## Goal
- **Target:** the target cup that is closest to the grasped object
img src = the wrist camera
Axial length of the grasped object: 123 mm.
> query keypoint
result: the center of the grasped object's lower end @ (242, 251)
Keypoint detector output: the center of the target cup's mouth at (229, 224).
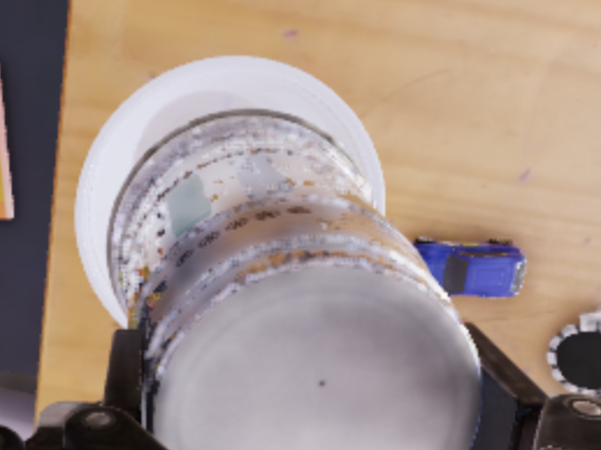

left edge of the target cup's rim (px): (82, 224)
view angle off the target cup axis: 13°

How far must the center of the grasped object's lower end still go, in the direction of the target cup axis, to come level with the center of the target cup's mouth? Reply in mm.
Can't tell exactly when looking along the axis: about 10 to 38 mm. A side view would help.
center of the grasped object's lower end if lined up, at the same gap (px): (234, 236)
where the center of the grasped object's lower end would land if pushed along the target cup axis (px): (236, 237)

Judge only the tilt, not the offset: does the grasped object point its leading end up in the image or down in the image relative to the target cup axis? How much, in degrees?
1° up

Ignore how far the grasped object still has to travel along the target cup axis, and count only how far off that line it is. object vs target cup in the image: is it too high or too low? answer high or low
low
